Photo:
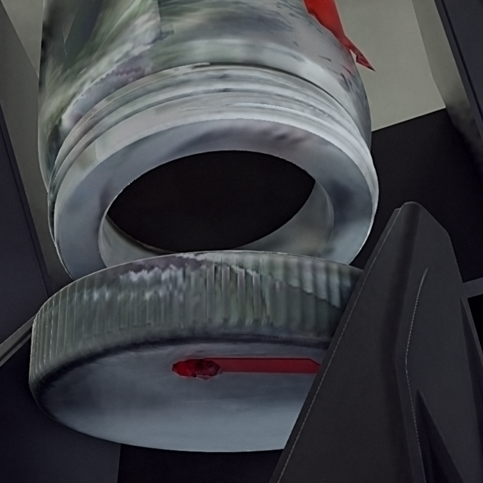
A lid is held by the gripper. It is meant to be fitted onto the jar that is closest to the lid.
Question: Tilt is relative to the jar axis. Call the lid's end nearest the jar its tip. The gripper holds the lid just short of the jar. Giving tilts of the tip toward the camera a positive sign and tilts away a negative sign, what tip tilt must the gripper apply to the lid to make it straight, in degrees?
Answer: -13°
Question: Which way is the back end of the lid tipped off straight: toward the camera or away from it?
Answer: The back end is tipped away from the camera.
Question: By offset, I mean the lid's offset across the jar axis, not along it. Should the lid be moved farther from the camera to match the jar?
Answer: No
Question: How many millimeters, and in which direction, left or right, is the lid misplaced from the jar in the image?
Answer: 0.7 mm, left
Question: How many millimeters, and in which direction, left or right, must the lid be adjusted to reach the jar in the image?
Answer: 0.7 mm, right
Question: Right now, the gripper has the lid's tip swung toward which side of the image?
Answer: Right
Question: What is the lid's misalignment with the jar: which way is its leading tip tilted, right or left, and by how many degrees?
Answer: Right, 7 degrees
